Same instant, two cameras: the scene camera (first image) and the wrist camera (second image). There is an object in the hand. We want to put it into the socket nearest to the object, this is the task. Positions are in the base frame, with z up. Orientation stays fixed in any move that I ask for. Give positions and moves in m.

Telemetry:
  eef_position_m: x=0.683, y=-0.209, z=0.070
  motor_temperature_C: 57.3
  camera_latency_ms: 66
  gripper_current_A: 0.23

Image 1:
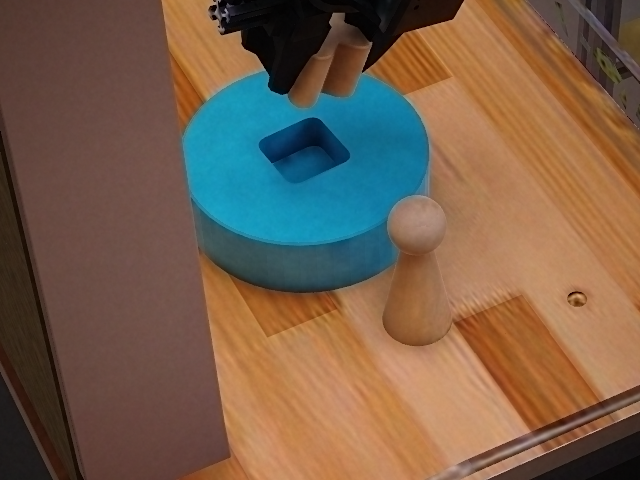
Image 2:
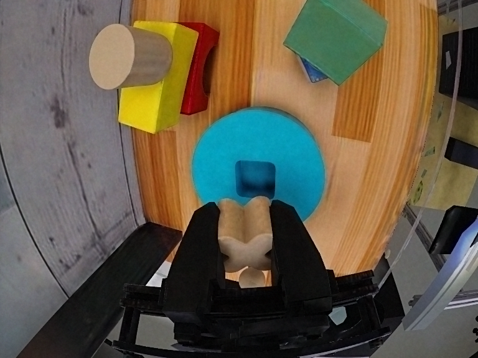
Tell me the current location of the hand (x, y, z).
x=0.683, y=-0.209, z=0.070
